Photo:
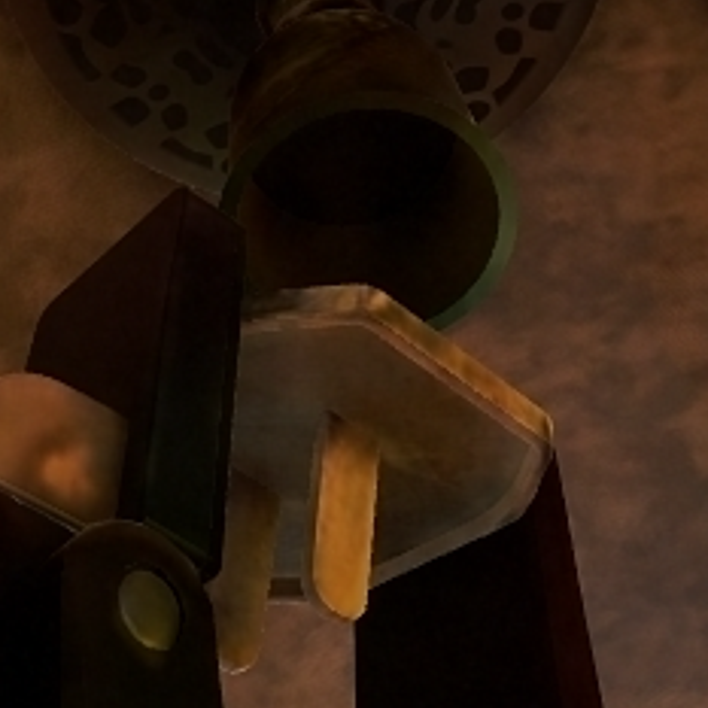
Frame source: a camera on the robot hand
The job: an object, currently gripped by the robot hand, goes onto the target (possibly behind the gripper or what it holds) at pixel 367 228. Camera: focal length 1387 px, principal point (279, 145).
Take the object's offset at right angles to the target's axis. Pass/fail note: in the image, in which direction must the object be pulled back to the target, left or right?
Right

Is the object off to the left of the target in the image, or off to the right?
It's off to the left.

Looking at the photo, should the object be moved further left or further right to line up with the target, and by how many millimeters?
Further right, 9.1 mm

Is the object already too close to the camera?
No

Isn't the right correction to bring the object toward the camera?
Yes

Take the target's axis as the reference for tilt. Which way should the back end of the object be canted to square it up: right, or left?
It should be canted right.

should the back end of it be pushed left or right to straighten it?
right

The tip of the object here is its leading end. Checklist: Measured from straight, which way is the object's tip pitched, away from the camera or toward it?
The tip is pitched 12° toward the camera.

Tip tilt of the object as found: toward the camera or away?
As found, the tip is tilted 12° toward the camera.
